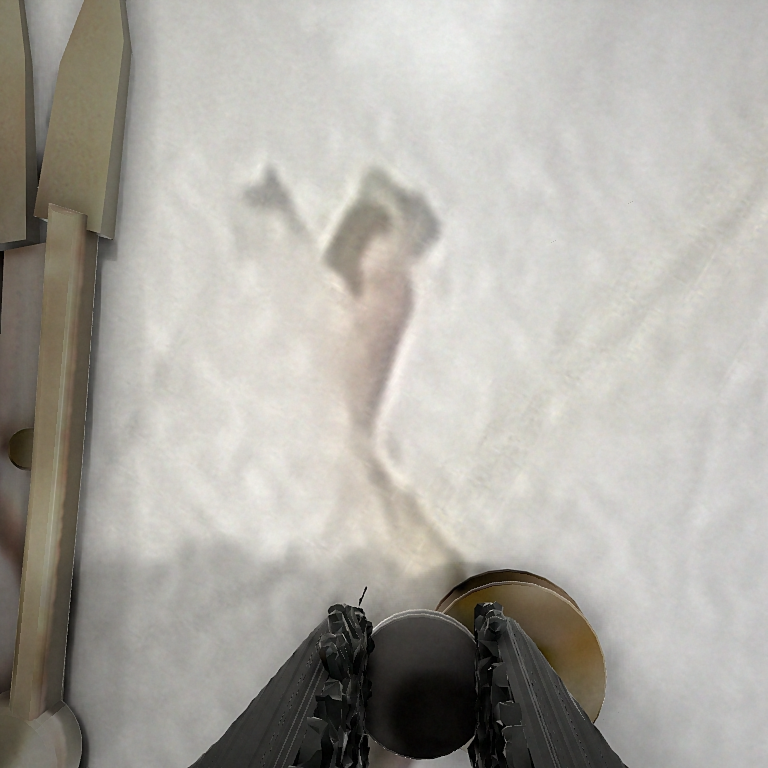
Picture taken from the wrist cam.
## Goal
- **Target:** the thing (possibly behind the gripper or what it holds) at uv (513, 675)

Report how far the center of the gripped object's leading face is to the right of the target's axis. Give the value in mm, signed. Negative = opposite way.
-12
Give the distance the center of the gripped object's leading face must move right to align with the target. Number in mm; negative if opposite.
12
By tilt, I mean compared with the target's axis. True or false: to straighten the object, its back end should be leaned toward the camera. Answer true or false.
false
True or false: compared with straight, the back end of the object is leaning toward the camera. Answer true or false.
true
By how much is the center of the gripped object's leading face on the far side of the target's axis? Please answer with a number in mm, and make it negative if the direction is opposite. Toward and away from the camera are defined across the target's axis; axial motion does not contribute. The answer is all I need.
-1
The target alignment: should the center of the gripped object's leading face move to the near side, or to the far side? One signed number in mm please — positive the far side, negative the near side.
1
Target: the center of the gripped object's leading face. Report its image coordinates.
(420, 677)
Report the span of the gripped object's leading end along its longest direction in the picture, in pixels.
140
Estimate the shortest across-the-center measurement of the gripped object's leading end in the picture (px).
133
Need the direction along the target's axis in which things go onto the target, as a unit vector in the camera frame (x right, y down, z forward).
[0.08, 0.02, 1.00]
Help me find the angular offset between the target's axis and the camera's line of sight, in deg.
19
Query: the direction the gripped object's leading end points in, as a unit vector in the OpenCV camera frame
[0.06, 0.11, 0.99]
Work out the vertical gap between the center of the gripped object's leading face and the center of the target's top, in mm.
3
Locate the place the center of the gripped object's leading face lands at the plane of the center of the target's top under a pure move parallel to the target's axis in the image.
(421, 670)
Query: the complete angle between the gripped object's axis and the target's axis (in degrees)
5
